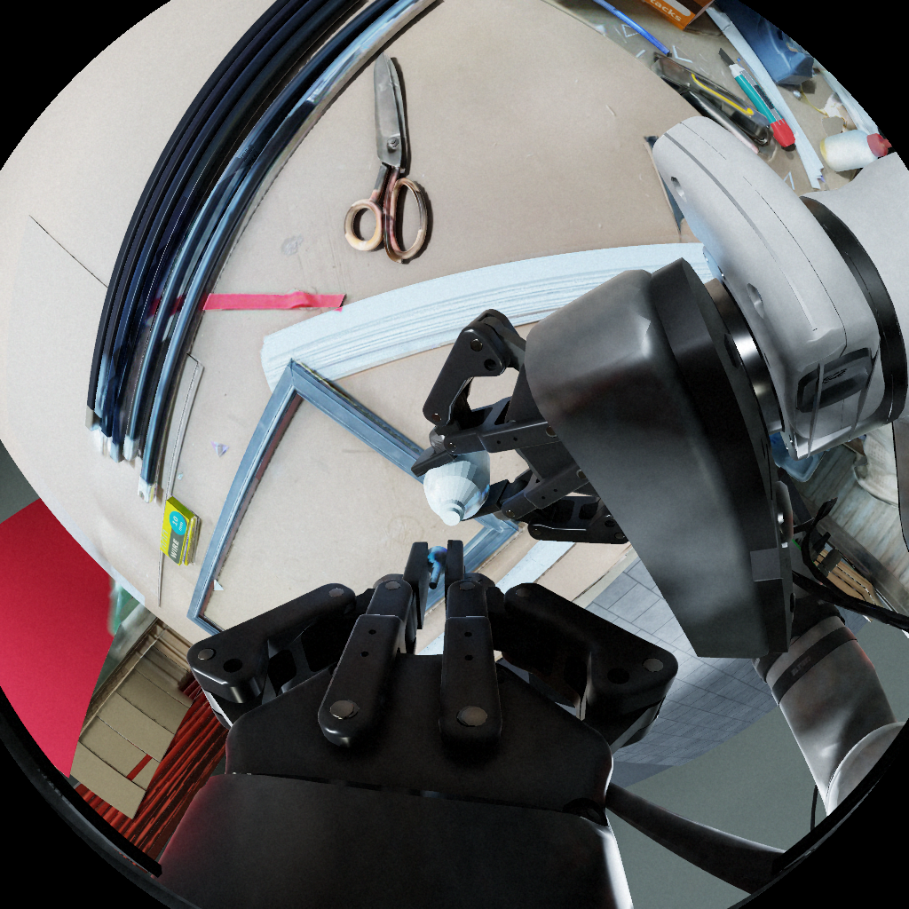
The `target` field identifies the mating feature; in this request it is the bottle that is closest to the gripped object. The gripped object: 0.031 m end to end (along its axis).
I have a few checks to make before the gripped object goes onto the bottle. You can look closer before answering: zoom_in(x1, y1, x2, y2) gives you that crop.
zoom_in(360, 460, 530, 630)
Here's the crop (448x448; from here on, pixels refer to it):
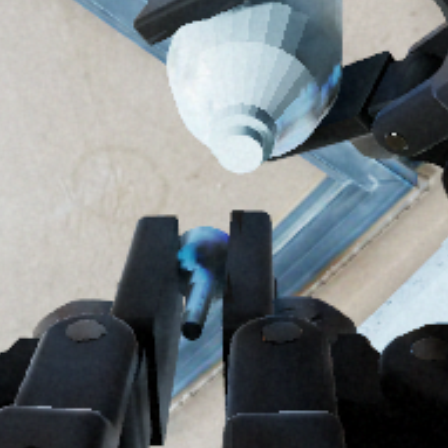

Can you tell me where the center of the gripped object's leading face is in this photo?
(205, 262)

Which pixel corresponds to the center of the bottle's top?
(239, 154)

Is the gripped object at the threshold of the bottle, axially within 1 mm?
No

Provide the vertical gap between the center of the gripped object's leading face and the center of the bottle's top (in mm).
28.2 mm

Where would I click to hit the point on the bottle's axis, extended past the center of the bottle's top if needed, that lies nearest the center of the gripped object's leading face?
(228, 244)

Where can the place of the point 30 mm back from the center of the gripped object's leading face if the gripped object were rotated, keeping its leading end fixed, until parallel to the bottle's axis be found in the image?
(186, 387)

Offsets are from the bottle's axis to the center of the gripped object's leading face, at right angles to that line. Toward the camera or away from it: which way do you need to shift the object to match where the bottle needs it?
Toward

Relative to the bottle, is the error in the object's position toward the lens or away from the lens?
Away from the lens

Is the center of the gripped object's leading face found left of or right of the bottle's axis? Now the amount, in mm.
Left, 3.4 mm

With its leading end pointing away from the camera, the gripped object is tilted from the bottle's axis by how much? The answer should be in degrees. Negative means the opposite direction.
+22

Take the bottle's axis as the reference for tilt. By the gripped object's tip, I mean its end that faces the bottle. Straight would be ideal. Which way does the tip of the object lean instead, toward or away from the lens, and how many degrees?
Away from the lens, 22°
